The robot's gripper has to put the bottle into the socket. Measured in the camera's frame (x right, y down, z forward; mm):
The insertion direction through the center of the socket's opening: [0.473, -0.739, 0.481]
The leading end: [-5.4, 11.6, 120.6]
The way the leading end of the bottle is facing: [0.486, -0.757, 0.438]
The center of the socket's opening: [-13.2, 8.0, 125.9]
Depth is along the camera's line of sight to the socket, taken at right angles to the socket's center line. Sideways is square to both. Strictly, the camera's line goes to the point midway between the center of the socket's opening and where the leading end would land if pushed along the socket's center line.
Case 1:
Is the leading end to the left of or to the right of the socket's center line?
Right

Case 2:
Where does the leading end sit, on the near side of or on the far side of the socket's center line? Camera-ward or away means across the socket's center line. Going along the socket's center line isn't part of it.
Near side

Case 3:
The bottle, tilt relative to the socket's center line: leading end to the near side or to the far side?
Near side
